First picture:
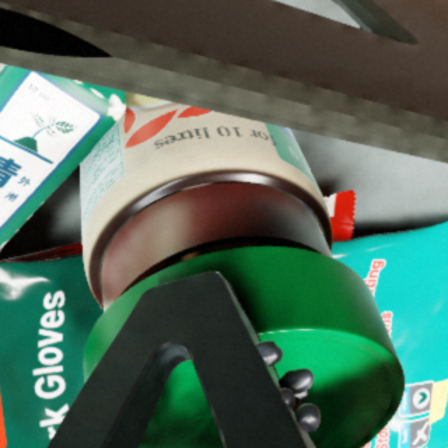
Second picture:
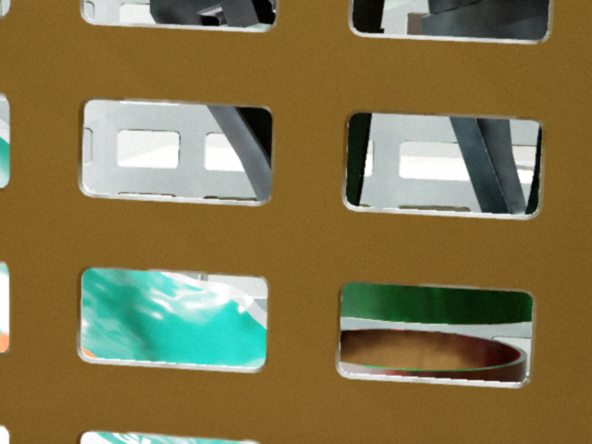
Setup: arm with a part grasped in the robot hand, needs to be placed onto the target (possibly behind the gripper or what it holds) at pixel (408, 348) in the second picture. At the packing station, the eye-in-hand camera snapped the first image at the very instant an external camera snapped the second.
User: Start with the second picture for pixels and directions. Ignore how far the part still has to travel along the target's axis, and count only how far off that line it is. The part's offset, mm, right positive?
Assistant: 3.1 mm

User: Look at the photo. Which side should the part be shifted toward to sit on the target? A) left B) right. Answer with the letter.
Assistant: A

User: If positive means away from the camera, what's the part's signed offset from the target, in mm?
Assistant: +1.6 mm
